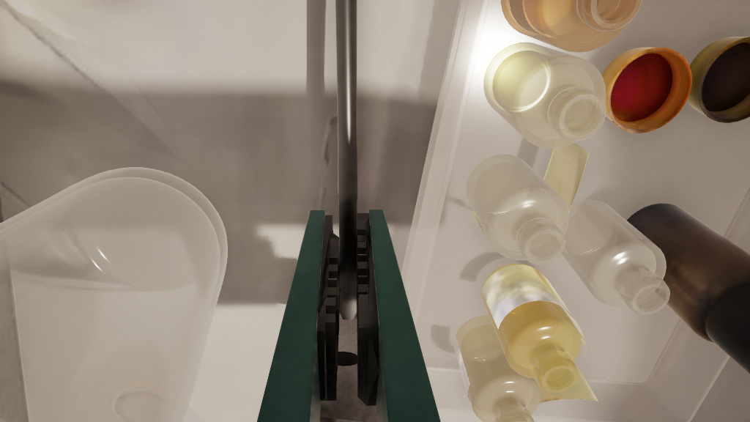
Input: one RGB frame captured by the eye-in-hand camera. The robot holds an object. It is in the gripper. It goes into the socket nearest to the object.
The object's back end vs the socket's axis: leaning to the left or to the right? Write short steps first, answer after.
Leading end at (349, 319)
50 mm back along its center line: (347, 159)
If it were straight, that would be at (374, 168)
The difference has a component of 28.6 px to the left
At about 3.67 px/mm, that's 28.6 / 3.67 = 7.8 mm
Its back end leans asin(7.8 / 50) = 9° that way, so its leading end points to the right
So: Left
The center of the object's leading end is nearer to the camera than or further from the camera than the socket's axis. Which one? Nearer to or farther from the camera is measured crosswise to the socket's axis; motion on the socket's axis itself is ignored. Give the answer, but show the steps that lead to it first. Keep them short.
Leading end at (349, 319), socket at (343, 358)
Gap along the axis ≈ 9.0 mm
Pushed straight in, it lands at (345, 341)
Its miss has a component of 17.0 px further from the camera
Scale that way ≈ 2.22 px/mm
Offset = 17.0 / 2.22 = 7.7 mm
So: Further
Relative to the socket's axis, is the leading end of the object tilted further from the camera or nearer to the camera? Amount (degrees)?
Nearer, 8°
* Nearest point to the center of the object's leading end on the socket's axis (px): (347, 335)
